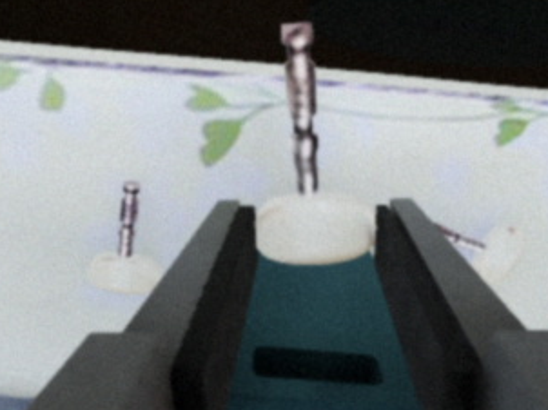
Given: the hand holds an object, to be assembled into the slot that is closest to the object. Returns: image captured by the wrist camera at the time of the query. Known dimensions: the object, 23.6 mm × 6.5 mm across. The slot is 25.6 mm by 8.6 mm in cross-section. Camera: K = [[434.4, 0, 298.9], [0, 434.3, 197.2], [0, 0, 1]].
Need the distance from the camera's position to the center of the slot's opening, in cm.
9.2 cm

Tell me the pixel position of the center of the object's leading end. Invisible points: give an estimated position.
(317, 259)

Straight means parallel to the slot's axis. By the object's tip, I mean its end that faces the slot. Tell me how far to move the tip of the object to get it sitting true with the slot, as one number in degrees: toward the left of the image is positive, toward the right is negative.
12°

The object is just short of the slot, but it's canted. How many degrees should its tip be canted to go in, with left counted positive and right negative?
+12°

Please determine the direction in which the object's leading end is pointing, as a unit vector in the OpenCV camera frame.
[0.07, 0.94, 0.34]

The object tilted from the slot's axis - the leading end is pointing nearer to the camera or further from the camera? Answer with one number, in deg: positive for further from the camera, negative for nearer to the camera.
3

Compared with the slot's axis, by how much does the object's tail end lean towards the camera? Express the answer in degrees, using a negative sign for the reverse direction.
3

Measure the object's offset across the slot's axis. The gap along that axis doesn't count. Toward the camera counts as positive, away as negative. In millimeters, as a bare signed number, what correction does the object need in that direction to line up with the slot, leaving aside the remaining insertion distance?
7

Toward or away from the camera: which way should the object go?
Toward the camera

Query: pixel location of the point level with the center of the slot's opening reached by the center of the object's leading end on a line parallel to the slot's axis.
(303, 337)

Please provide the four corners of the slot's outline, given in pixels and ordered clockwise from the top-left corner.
(253, 345), (375, 355), (386, 385), (251, 376)

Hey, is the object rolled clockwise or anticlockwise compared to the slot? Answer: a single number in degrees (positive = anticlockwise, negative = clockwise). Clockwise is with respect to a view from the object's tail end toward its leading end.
-5

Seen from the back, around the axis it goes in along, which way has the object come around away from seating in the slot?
Clockwise

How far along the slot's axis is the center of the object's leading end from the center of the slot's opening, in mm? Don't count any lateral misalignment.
19 mm

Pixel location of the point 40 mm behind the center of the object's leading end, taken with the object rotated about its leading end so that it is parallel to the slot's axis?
(355, 50)

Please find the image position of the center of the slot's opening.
(317, 365)
